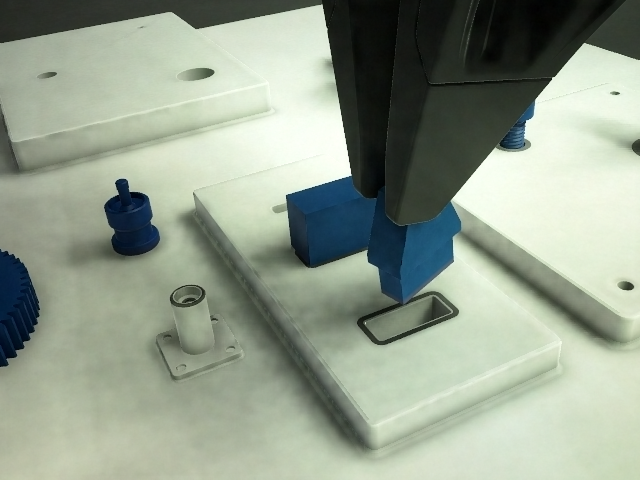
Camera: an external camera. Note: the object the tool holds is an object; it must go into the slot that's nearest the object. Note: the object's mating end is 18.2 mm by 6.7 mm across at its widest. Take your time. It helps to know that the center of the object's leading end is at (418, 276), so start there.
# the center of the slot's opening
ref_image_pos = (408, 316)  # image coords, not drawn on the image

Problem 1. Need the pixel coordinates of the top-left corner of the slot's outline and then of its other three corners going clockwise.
(364, 321), (433, 295), (452, 311), (380, 340)
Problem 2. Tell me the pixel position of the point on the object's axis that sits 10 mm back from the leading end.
(415, 244)
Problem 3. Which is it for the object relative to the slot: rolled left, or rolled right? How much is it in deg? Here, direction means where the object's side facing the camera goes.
Right, 16 degrees
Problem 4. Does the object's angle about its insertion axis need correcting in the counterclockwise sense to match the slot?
No.
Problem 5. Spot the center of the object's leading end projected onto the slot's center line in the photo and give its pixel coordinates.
(408, 286)
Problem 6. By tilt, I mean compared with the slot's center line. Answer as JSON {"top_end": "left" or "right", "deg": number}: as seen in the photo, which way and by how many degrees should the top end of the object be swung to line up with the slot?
{"top_end": "right", "deg": 4}
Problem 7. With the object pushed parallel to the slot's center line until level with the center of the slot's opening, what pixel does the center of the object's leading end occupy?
(417, 306)
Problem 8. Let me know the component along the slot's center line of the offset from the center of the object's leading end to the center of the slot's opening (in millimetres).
8.8 mm
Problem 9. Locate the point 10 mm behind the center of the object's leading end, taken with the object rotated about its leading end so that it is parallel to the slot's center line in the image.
(418, 240)
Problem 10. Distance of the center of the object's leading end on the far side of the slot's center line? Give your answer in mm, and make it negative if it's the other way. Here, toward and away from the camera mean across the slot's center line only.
3.9
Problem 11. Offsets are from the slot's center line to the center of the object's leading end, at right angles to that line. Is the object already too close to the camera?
No
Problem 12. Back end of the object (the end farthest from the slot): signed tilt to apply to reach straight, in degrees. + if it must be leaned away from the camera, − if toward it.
7°
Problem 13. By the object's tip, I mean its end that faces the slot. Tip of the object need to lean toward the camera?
Yes
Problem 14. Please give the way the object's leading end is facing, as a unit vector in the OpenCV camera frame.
[0.16, 0.77, 0.62]
